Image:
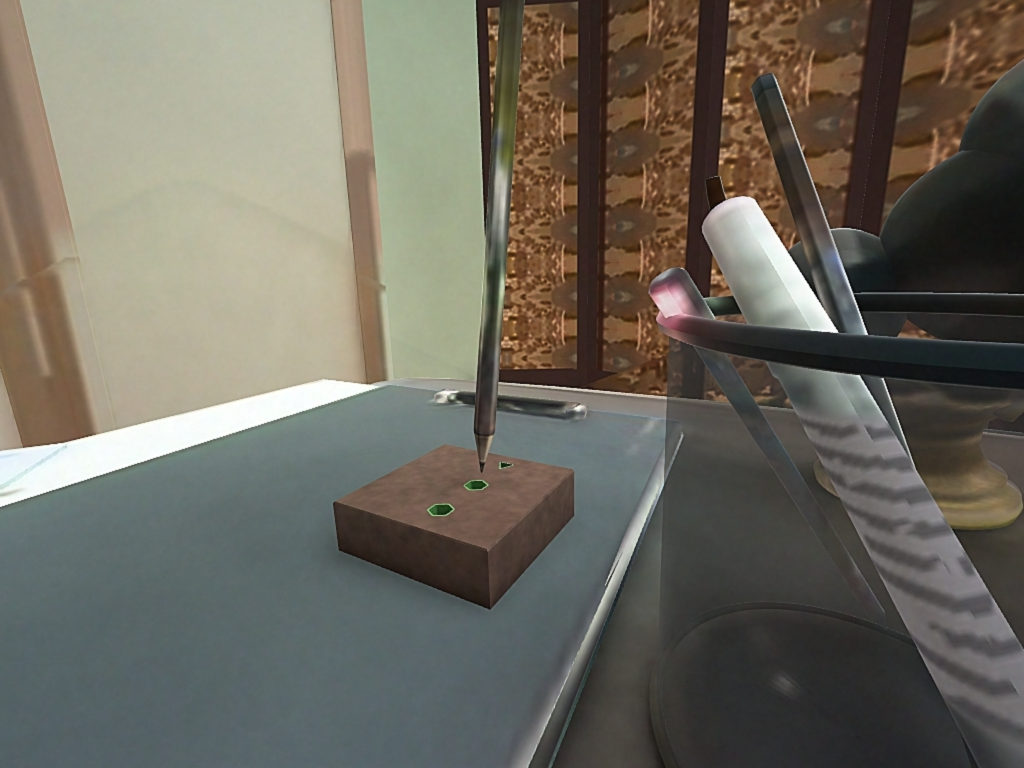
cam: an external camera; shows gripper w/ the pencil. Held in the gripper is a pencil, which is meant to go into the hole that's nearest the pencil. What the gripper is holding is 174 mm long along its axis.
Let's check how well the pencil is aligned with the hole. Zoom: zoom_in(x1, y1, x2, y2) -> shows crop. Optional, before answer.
zoom_in(420, 400, 540, 520)
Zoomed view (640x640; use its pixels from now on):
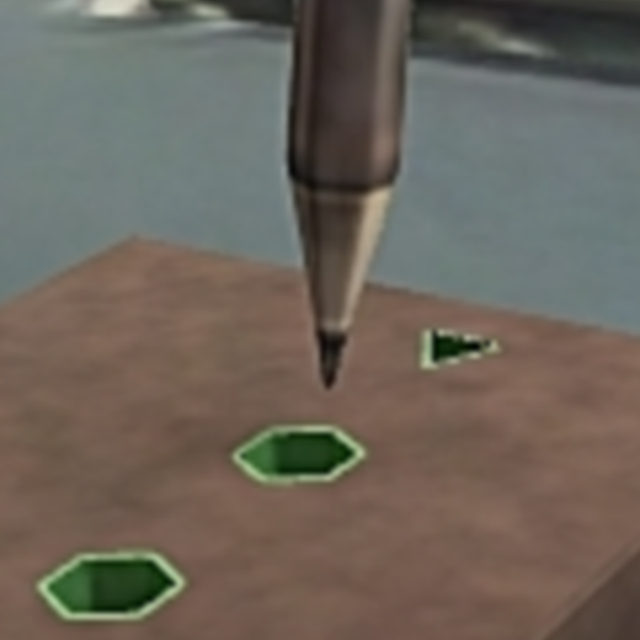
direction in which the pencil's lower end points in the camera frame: [-0.07, 0.99, 0.14]
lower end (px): (328,386)
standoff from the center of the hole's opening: 5.2 mm
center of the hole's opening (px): (298,454)
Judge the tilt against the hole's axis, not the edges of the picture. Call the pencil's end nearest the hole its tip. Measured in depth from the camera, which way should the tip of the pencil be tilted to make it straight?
Away from the camera
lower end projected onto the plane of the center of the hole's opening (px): (331,461)
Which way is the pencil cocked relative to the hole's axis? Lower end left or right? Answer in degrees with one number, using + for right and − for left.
-6
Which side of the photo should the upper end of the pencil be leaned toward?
The left.
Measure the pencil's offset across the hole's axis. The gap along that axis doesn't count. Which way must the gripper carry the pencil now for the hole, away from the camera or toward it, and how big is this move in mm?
Away from the camera, 1.3 mm.
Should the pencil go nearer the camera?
No
